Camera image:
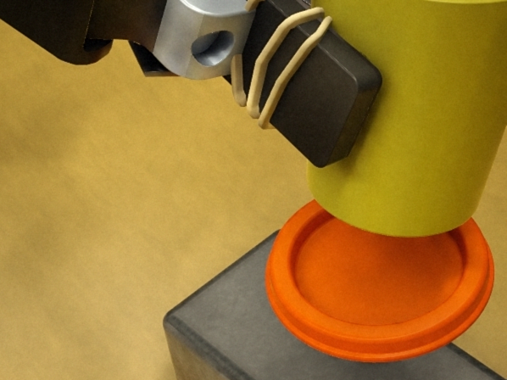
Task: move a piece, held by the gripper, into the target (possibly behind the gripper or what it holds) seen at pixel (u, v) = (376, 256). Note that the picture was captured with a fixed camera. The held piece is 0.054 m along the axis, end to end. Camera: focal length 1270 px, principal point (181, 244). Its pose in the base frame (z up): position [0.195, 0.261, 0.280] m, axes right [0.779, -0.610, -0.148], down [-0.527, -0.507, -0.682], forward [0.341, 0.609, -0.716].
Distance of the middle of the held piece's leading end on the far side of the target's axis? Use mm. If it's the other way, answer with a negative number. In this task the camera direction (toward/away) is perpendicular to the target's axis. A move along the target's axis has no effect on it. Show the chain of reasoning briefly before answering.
Bottom at (392, 187), target at (376, 256)
Gap along the axis ≈ 26.0 mm
Pushed straight in, it lands at (395, 270)
Its miss has a component of 14.6 px to the near side
Scale that way ≈ 3.28 px/mm
Offset = 14.6 / 3.28 = 4.5 mm
Final answer: -4.5
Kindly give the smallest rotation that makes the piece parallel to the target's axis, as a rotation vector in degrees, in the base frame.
[0, -14, 0]
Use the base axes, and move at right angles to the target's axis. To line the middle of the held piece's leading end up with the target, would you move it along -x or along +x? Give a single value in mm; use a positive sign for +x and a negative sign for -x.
0.0
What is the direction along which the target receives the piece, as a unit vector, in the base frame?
[0.00, 0.00, -1.00]
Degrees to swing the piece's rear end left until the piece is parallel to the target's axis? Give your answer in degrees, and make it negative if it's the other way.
+11
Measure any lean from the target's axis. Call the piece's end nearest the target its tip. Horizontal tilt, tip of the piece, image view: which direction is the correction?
Right
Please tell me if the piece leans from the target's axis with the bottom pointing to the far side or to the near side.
near side
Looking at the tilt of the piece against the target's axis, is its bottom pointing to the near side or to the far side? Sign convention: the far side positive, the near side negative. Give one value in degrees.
-10
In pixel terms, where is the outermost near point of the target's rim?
(379, 323)
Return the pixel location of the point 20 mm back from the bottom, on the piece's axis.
(407, 105)
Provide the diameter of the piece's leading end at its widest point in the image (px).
175
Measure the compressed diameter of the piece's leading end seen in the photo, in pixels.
96
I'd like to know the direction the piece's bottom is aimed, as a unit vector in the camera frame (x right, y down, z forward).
[-0.05, 0.79, 0.61]
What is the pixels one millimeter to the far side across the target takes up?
3.2
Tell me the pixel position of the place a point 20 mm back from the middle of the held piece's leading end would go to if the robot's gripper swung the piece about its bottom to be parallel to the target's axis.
(389, 115)
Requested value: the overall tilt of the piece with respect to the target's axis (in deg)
14
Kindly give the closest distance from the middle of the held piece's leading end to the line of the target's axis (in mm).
6.0
